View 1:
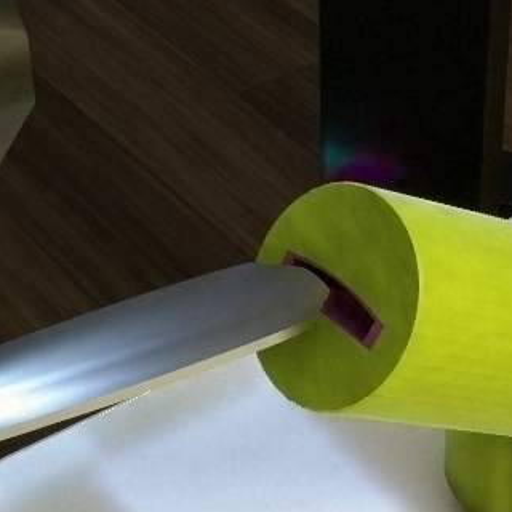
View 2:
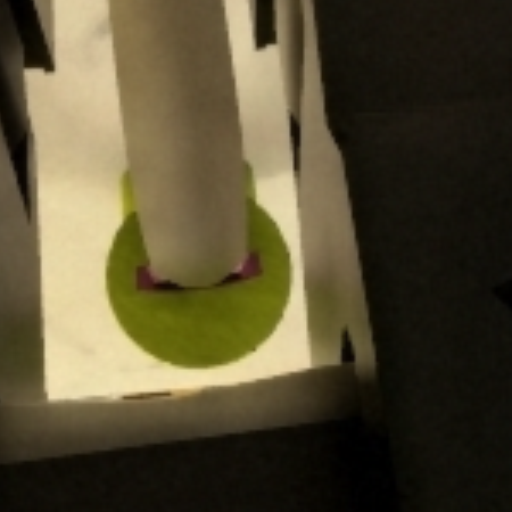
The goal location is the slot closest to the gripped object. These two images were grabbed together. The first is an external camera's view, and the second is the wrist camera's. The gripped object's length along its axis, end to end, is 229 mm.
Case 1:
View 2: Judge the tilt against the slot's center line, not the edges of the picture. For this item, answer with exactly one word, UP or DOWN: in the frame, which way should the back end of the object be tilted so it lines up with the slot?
DOWN
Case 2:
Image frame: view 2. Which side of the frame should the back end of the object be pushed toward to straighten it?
Right
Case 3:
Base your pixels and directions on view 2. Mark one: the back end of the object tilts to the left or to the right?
left
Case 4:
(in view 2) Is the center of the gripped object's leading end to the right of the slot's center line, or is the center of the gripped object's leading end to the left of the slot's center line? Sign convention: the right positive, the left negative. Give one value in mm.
0
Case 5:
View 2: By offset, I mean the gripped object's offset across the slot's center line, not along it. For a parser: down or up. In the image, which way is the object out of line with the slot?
down
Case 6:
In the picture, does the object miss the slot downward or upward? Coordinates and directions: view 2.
It misses downward in the picture.
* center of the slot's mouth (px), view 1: [330, 295]
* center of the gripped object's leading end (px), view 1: [314, 281]
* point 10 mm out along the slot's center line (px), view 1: [283, 287]
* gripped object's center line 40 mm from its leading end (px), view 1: [82, 362]
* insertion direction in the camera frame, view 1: [0.72, 0.20, 0.66]
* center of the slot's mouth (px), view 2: [199, 274]
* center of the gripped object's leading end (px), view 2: [201, 281]
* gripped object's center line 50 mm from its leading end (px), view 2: [177, 96]
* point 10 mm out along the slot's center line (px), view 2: [199, 269]
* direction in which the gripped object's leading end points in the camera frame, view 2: [0.04, 0.60, 0.80]
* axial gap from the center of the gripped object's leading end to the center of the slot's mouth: 4 mm
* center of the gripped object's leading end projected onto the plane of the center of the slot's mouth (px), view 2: [201, 283]
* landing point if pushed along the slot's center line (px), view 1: [334, 285]
